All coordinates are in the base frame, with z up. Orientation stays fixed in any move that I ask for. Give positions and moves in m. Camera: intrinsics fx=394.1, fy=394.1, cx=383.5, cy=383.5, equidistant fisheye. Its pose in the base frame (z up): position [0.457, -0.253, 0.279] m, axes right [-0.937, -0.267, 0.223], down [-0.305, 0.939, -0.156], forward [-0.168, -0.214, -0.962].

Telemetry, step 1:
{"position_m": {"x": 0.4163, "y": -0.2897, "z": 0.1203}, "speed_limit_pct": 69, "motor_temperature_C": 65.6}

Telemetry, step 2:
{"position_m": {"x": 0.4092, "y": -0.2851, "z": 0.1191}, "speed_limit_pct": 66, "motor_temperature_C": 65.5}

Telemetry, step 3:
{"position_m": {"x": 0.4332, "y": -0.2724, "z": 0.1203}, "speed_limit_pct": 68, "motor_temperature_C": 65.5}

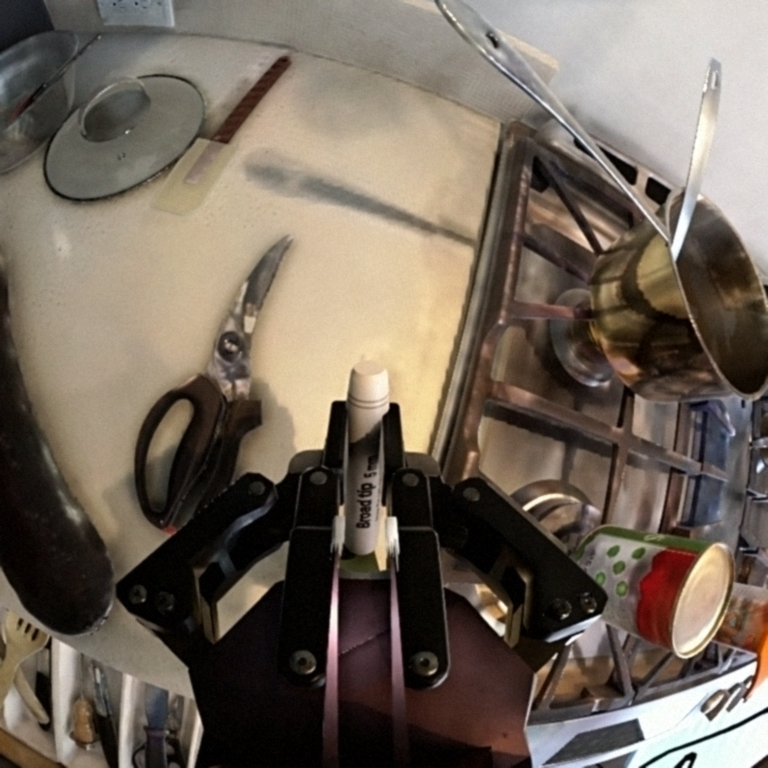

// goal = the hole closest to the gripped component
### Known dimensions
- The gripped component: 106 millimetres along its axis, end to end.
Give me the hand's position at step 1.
{"x": 0.4163, "y": -0.2897, "z": 0.1203}
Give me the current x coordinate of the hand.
0.4332
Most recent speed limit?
68%
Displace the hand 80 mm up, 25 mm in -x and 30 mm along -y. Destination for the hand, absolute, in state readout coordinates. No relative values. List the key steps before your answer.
Now at {"x": 0.4332, "y": -0.2724, "z": 0.1203}
Move by {"x": -0.0250, "y": -0.0300, "z": 0.0800}
x: 0.4332 - 0.0250 = 0.4082
y: -0.2724 - 0.0300 = -0.3024
z: 0.1203 + 0.0800 = 0.2003
Answer: {"x": 0.4082, "y": -0.3024, "z": 0.2003}
